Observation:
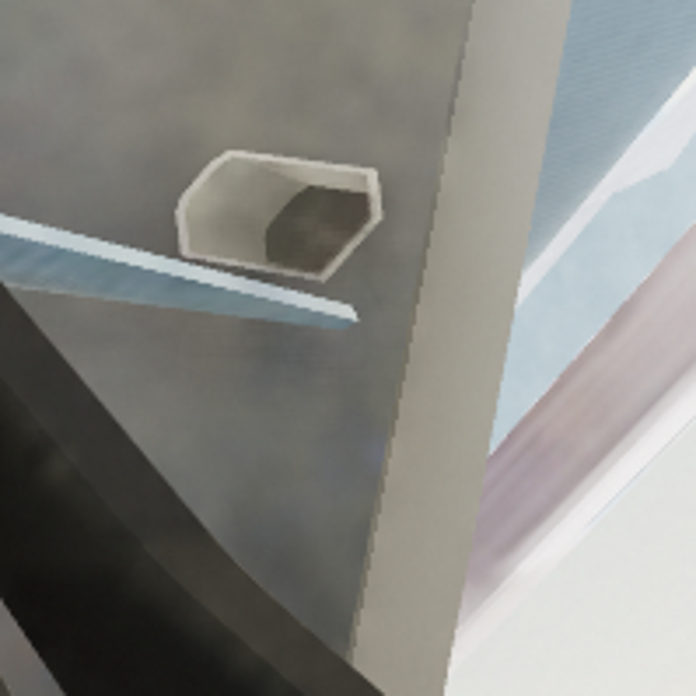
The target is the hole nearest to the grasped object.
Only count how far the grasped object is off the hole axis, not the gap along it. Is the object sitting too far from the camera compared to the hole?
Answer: No

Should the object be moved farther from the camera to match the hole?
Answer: Yes

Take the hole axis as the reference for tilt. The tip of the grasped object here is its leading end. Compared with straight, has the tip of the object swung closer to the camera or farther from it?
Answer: closer

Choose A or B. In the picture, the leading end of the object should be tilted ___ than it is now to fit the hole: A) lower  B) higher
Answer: A

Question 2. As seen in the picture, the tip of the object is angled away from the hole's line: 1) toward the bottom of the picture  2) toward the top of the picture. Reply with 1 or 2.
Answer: 2
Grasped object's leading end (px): [304, 310]
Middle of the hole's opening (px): [276, 214]
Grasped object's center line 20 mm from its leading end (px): [173, 285]
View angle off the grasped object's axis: 27.1 degrees
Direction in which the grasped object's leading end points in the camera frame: [0.58, 0.11, 0.80]
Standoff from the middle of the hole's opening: 5.5 mm
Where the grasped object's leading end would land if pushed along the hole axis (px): [331, 318]
